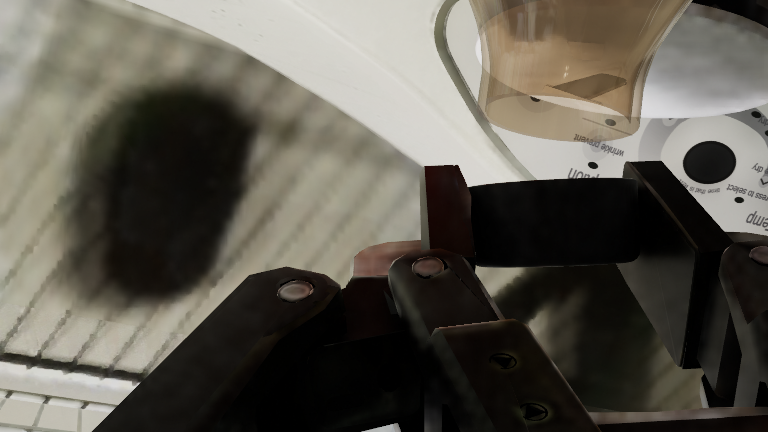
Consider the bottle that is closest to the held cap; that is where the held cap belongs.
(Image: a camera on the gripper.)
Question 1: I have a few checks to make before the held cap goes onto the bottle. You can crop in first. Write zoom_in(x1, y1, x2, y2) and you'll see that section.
zoom_in(410, 30, 740, 360)
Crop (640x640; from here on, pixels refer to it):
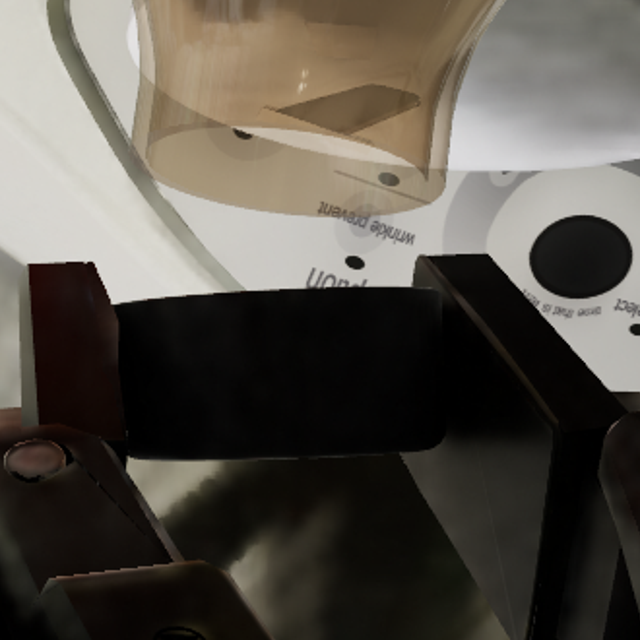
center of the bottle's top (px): (284, 174)
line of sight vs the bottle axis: 74°
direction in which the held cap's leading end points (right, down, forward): [-0.04, -1.00, 0.03]
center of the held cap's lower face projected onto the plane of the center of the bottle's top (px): (282, 218)
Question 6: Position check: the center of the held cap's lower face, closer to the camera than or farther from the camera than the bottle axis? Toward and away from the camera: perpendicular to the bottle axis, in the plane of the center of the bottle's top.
farther
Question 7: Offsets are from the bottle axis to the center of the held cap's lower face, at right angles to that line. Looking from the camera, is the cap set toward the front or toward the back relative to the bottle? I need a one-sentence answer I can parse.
It is set toward the back.
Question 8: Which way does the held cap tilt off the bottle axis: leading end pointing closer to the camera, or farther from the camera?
closer
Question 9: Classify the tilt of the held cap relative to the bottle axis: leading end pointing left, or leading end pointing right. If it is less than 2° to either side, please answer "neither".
left
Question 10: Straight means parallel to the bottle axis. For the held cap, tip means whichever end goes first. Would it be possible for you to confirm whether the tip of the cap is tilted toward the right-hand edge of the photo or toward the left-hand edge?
It is tilted toward the left-hand edge.
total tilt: 14°
